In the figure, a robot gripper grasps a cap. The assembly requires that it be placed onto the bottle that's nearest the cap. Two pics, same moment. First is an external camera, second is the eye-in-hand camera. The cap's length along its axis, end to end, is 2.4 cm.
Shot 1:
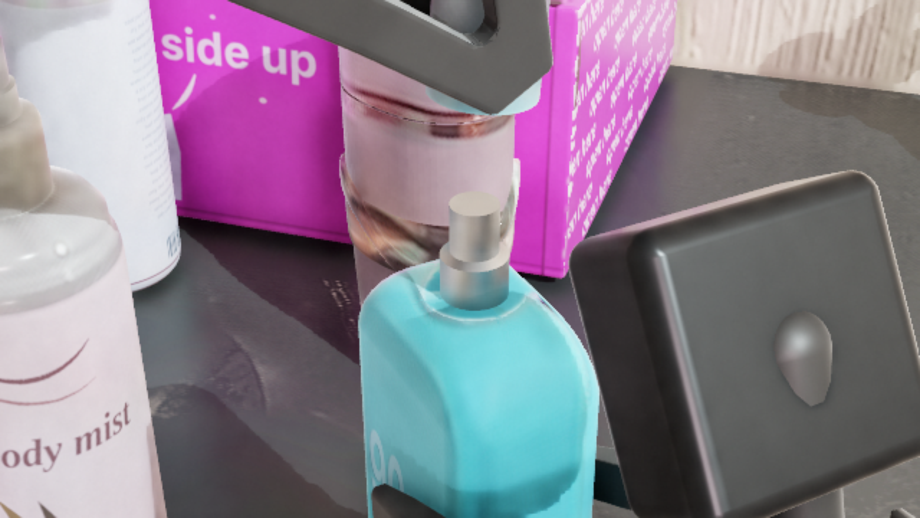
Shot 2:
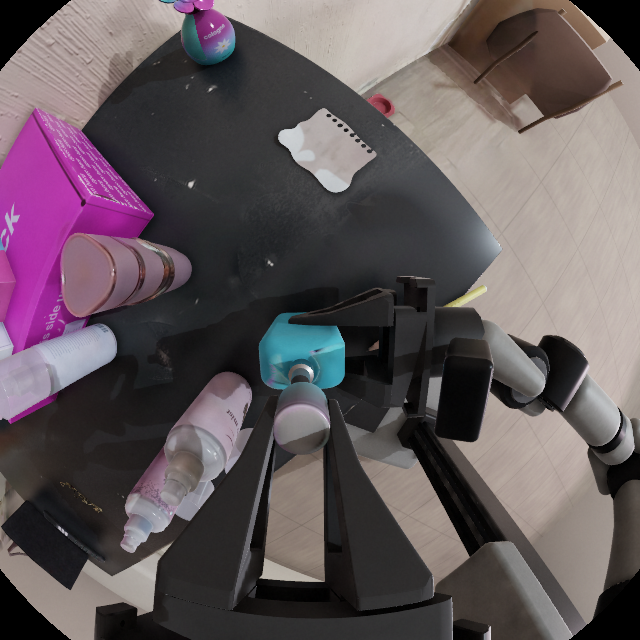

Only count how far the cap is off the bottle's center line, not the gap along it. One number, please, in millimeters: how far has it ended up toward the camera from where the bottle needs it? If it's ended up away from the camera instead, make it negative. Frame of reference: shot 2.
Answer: +1 mm
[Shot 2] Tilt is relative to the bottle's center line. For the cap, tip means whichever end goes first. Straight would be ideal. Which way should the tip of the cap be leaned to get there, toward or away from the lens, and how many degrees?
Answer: Toward the lens, 5°
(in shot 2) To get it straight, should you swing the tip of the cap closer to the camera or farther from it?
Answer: closer
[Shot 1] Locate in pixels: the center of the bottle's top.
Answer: [474, 203]
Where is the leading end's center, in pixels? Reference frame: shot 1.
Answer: [482, 92]
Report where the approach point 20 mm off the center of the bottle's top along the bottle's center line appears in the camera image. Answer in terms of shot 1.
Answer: [474, 110]
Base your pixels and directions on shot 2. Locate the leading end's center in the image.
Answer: [302, 404]
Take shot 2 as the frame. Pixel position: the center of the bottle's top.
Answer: [300, 384]
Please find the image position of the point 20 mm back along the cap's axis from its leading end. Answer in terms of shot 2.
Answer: [301, 426]
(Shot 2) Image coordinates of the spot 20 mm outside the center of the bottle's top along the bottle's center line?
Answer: [299, 402]
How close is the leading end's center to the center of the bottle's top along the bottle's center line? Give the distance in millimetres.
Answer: 24 mm
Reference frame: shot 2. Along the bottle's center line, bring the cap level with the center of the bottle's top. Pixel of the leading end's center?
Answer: [303, 382]
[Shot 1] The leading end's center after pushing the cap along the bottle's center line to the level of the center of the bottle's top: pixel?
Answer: [481, 206]
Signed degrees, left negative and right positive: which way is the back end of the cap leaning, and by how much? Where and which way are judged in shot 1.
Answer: +4°
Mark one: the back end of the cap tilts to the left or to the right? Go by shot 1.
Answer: right
